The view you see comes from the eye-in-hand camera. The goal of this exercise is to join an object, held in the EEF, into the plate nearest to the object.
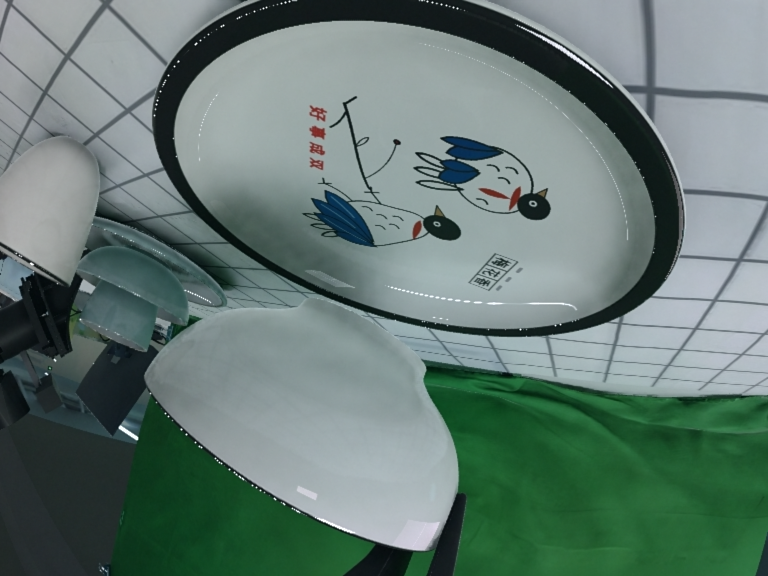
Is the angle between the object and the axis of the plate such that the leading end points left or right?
Right

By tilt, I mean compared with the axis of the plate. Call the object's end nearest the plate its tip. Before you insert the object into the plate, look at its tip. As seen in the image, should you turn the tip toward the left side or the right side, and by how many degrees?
The left side, 13 degrees

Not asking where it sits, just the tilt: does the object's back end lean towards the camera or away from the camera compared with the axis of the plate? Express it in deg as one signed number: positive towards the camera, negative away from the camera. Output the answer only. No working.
1

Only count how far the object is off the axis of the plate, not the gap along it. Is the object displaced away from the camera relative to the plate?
Yes

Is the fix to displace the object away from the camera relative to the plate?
No

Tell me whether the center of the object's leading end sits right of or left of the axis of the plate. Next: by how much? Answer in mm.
Left, 1.0 mm

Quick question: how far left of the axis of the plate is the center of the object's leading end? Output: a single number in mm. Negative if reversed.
1.0
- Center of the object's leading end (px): [364, 337]
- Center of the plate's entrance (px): [395, 246]
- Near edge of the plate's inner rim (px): [464, 30]
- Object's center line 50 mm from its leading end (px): [292, 457]
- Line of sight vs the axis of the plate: 64 degrees
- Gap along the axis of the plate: 32.0 mm
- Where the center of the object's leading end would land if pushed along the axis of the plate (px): [388, 259]
